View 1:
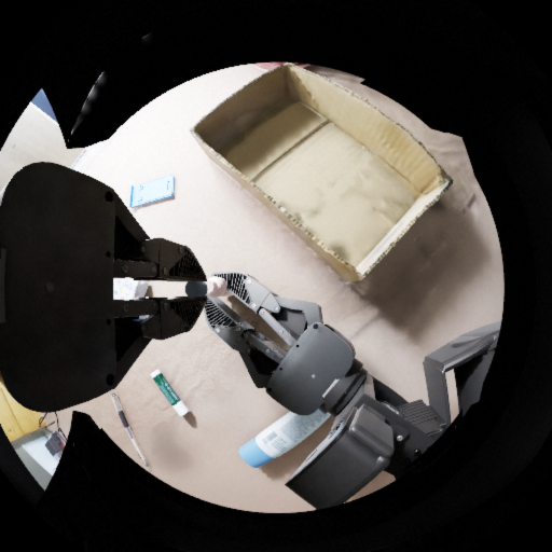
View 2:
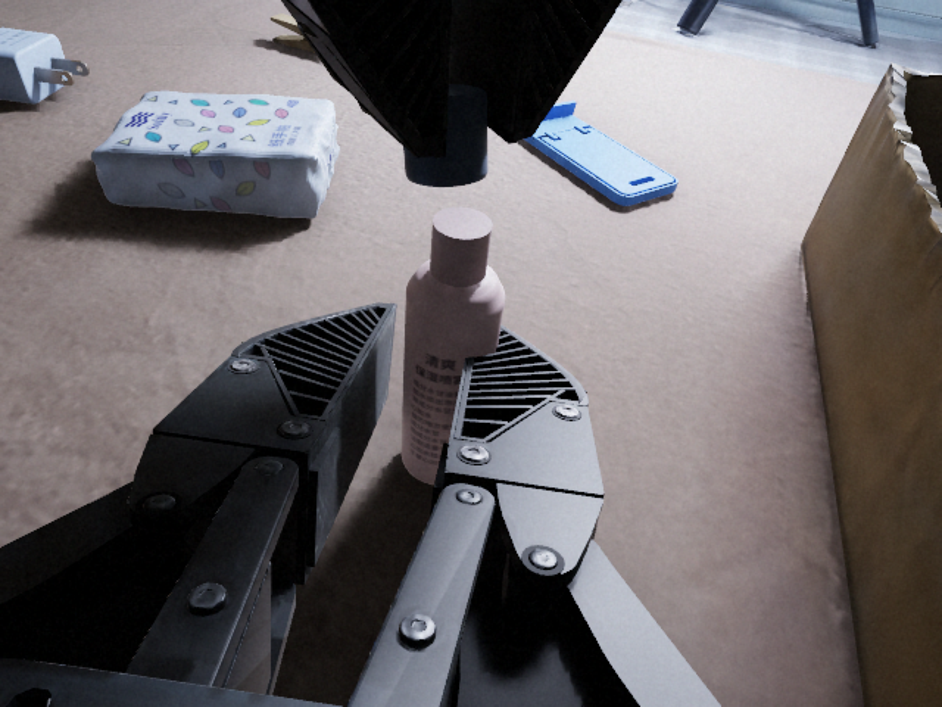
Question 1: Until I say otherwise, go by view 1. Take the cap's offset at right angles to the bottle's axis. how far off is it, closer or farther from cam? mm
farther, 3 mm
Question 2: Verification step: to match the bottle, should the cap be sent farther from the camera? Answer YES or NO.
NO
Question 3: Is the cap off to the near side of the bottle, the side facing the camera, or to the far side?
far
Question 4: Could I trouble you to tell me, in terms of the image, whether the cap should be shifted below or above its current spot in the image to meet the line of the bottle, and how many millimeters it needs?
Above, 2 mm
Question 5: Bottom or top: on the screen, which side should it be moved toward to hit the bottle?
top
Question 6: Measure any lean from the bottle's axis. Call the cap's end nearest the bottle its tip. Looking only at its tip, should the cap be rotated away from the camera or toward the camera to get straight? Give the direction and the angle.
Away from the camera, 14.3°
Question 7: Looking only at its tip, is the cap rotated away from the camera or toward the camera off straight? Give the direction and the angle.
Toward the camera, 14.3°
